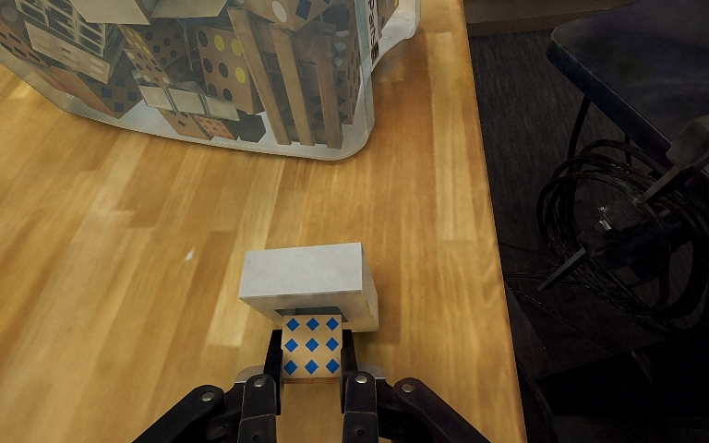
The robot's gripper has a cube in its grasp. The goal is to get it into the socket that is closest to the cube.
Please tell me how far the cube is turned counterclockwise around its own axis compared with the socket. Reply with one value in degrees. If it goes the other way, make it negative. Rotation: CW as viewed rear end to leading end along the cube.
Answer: -14
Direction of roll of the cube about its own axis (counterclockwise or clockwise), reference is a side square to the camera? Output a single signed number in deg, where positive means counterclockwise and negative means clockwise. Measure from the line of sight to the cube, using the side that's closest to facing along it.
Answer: 1
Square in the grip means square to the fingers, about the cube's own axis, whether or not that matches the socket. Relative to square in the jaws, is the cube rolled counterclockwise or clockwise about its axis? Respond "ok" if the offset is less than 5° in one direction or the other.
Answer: ok
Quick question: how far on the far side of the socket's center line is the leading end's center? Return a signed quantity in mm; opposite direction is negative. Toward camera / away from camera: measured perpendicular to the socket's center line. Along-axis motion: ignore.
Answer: 0
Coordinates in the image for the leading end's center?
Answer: (313, 320)
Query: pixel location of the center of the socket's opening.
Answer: (313, 316)
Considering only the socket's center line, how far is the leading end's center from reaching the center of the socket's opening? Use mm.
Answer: 2 mm
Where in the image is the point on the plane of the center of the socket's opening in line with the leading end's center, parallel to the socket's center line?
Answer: (313, 316)
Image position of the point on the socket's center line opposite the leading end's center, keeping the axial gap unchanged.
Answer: (313, 320)
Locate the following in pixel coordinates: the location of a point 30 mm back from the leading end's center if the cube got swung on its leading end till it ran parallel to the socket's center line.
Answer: (310, 380)
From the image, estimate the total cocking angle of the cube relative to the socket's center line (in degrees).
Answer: 0°
